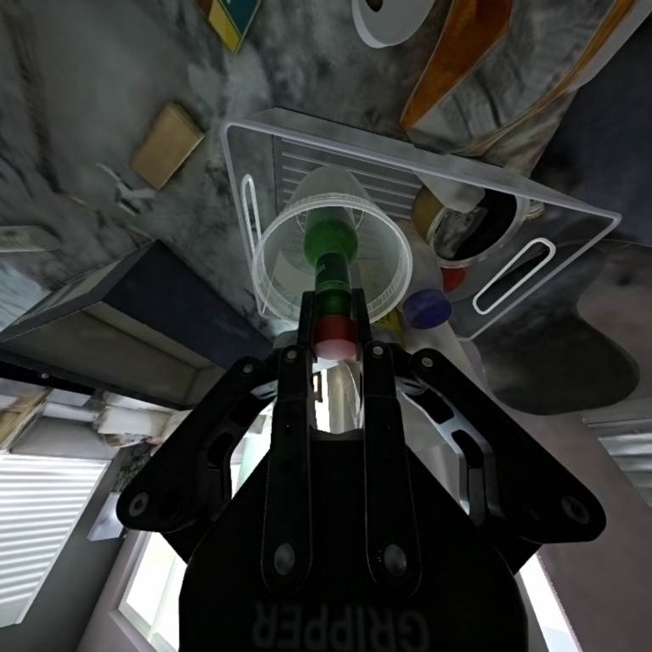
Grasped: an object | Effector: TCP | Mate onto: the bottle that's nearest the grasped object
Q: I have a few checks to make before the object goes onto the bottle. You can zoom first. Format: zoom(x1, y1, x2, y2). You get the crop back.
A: zoom(280, 270, 380, 370)
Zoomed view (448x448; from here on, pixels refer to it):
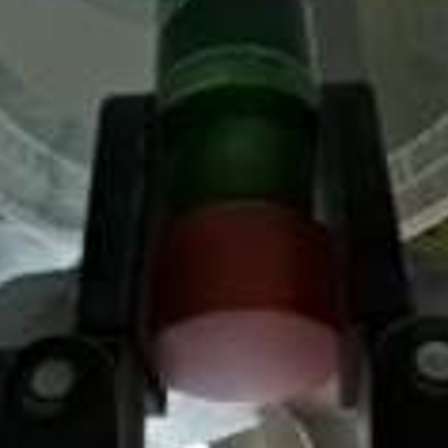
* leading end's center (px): [242, 259]
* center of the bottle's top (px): [241, 244]
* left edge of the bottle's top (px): [163, 247]
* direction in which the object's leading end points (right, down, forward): [0.00, -0.80, 0.60]
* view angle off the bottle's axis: 51°

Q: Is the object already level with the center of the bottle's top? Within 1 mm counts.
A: no
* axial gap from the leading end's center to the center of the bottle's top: 5 mm
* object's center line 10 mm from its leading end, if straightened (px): [245, 326]
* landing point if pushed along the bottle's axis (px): [241, 226]

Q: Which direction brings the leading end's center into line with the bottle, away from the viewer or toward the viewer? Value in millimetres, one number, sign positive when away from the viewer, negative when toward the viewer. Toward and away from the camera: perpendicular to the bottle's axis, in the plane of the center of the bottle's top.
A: 4

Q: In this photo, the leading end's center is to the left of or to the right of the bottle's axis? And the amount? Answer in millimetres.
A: 0 mm
